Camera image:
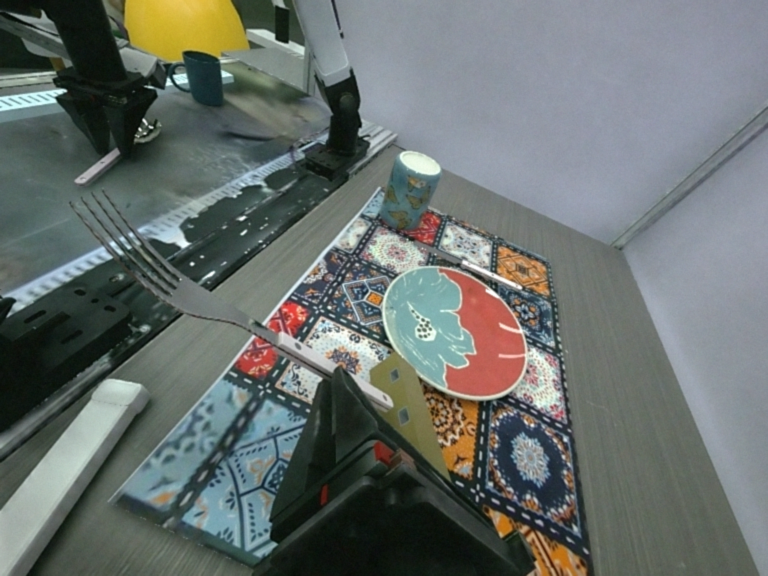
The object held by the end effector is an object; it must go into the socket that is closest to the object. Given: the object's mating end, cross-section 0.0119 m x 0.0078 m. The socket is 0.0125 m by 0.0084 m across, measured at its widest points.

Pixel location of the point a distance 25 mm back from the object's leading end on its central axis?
x=370, y=394
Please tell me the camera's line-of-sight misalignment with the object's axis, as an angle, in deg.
41
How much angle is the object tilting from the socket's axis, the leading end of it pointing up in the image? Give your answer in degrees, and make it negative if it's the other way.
+5
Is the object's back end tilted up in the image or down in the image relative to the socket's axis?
Down
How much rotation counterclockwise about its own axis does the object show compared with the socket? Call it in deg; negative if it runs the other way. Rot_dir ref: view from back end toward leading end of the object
+3
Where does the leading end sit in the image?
x=389, y=405
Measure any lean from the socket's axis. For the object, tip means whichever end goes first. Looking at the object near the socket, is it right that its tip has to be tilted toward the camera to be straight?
Yes
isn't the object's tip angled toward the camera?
no
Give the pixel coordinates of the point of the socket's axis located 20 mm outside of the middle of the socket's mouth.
x=388, y=404
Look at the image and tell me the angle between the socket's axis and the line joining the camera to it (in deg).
45
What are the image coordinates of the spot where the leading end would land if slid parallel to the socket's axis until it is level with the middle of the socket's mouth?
x=399, y=413
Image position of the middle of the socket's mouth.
x=403, y=416
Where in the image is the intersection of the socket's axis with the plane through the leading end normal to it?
x=393, y=408
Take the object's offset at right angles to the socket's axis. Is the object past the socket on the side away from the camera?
Yes
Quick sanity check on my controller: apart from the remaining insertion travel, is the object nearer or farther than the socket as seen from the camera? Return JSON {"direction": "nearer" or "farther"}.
{"direction": "farther"}
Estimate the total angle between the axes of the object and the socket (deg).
9
